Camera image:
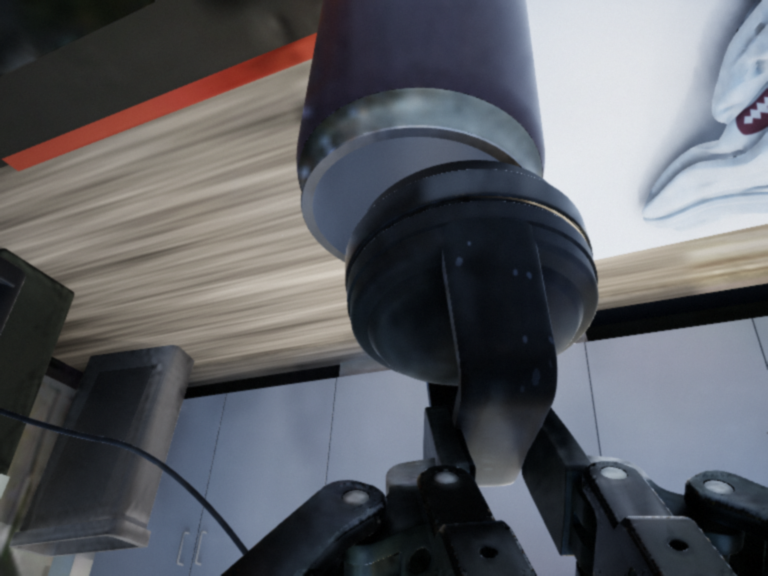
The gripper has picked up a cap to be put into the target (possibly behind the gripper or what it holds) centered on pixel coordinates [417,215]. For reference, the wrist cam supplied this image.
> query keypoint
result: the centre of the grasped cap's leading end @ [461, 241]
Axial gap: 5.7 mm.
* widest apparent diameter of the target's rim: 213 px
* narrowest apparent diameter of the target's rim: 138 px
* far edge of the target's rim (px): [420, 275]
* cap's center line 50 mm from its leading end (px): [480, 371]
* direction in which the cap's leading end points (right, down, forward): [-0.03, -0.79, 0.62]
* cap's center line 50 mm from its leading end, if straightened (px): [464, 379]
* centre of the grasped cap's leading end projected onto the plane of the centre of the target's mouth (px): [461, 227]

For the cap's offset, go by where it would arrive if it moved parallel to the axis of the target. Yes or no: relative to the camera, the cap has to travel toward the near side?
Yes

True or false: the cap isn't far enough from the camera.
False

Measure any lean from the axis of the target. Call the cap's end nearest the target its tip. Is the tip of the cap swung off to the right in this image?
No.

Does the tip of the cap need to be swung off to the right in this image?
Yes.

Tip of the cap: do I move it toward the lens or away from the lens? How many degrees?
Toward the lens, 5°
